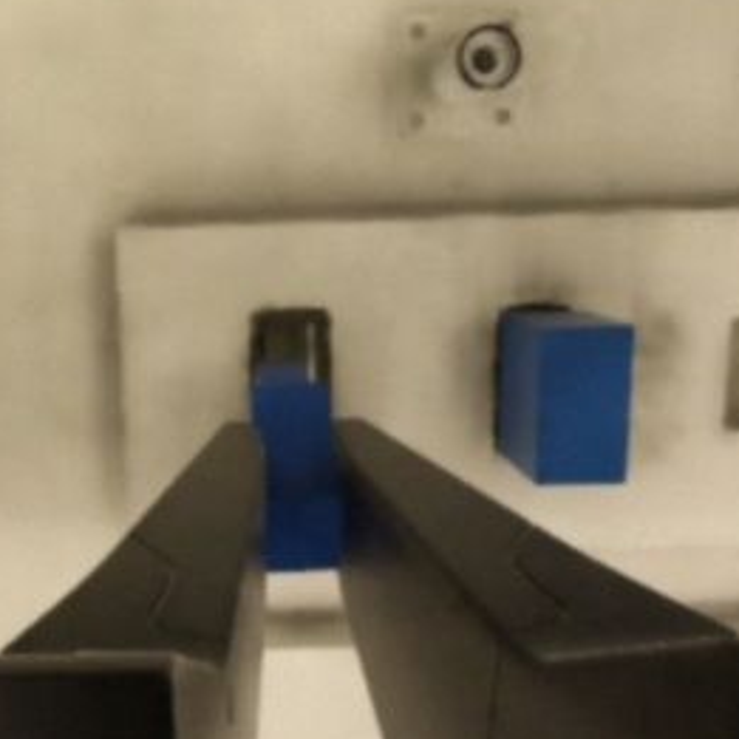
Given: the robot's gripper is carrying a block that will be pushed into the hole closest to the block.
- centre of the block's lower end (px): (282, 423)
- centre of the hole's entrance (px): (290, 389)
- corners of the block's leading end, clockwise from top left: (256, 362), (305, 359), (307, 480), (261, 482)
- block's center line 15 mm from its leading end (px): (292, 480)
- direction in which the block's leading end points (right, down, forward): [0.01, -0.41, 0.91]
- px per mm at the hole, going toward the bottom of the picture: 6.6

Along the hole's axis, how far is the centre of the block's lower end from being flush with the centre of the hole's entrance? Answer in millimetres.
Can't tell exactly when looking along the axis: probably 5 to 20 mm. A side view would settle it.
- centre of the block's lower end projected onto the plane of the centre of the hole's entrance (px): (277, 405)
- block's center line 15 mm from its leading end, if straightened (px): (291, 452)

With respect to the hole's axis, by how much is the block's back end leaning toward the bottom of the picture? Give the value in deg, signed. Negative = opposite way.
14

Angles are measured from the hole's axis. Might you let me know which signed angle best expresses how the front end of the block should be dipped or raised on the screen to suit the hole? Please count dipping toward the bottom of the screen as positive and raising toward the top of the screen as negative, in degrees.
+14°

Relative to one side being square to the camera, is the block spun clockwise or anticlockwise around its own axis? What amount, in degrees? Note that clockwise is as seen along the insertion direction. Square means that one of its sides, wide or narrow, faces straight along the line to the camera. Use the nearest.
7 degrees clockwise

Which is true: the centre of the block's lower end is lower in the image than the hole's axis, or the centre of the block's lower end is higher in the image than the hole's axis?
lower

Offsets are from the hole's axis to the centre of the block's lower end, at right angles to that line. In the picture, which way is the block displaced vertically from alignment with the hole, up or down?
Down

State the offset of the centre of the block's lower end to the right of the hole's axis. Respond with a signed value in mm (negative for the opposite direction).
-2

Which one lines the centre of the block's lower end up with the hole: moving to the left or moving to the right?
right

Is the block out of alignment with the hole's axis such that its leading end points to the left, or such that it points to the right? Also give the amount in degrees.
1 degree left

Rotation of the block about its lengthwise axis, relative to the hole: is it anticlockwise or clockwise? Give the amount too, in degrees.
2 degrees anticlockwise
